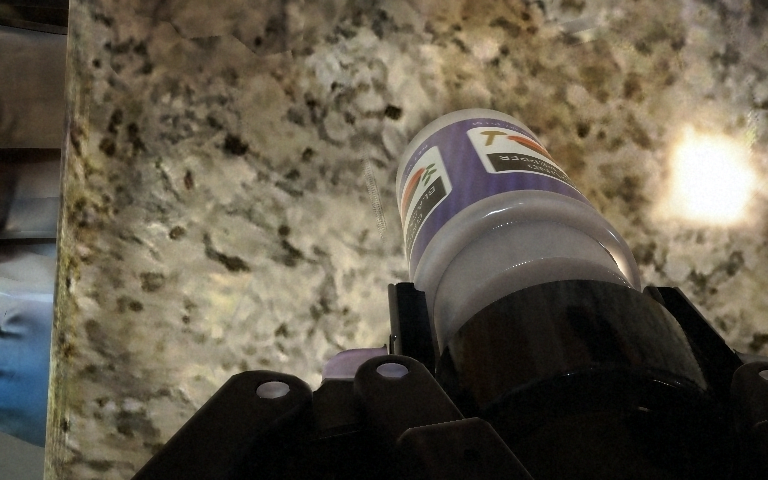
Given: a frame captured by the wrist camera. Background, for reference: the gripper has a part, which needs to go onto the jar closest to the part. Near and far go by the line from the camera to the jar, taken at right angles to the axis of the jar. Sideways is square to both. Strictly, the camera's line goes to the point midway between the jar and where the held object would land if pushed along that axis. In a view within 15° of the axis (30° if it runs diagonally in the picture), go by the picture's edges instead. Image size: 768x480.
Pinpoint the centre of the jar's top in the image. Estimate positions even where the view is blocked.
(548, 355)
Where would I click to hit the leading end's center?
(561, 382)
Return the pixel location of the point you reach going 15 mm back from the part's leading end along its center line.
(579, 447)
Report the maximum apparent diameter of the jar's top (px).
215
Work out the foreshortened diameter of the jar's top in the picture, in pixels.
182
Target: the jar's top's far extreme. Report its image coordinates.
(584, 436)
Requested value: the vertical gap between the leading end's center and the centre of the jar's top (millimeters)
6
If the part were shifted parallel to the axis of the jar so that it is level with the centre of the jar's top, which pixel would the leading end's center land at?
(553, 364)
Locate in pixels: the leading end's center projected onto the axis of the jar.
(556, 372)
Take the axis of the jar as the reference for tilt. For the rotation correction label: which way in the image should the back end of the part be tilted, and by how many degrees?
Right, 5°
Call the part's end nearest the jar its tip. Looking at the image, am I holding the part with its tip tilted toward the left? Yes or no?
No
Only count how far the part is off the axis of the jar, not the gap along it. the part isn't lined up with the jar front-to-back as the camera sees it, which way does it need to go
forward, toward the camera
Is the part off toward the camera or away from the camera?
away from the camera
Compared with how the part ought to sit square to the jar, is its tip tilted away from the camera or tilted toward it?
Toward it
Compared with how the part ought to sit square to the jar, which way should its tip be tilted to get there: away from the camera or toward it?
Away from the camera
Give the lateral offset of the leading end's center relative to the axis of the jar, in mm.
2
